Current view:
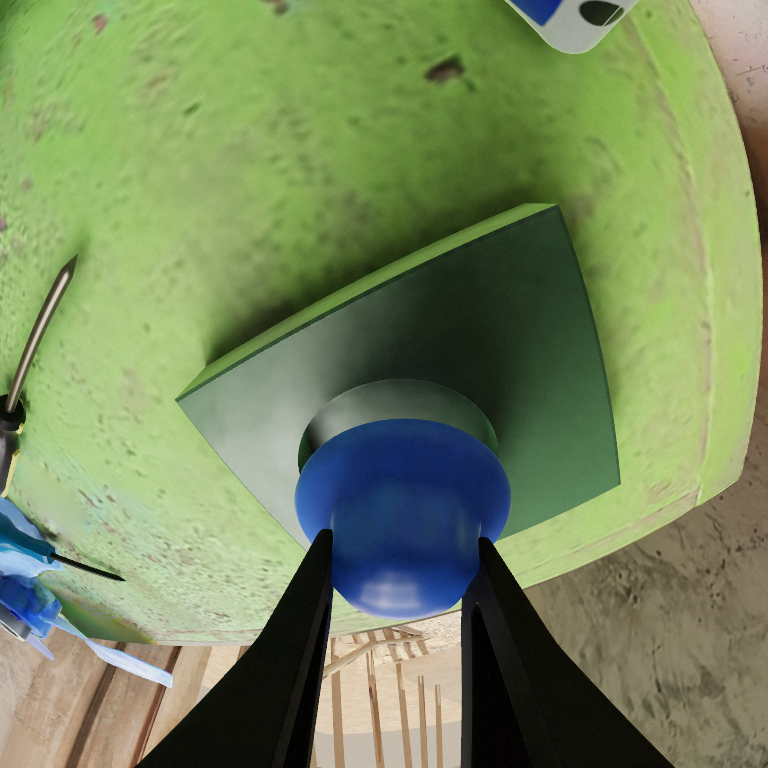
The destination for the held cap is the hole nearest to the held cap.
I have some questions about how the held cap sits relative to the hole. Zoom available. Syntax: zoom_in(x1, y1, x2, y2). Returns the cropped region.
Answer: zoom_in(270, 320, 640, 690)
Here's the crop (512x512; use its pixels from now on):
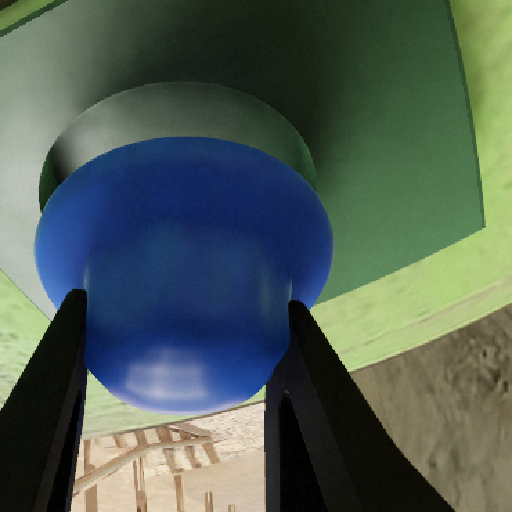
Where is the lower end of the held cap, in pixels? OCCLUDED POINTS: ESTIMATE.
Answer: (184, 261)
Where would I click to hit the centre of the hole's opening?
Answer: (178, 208)
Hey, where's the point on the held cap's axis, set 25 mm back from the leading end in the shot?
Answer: (184, 373)
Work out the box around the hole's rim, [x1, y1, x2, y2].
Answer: [39, 81, 315, 299]
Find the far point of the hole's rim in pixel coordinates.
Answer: (184, 298)
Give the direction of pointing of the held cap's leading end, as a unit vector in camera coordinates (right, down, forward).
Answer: [0.04, -0.45, 0.89]
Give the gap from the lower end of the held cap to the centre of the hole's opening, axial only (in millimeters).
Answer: 16.3 mm
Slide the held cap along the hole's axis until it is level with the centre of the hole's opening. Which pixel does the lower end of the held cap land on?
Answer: (180, 207)
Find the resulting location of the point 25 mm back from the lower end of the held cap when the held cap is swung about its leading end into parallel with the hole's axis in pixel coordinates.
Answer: (191, 372)
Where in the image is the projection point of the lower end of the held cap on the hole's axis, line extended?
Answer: (182, 262)
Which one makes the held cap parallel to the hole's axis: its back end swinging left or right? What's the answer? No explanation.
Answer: right
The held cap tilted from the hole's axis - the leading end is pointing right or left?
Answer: right
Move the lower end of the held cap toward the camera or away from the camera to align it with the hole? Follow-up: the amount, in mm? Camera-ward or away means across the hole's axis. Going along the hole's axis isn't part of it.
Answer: away, 0.2 mm
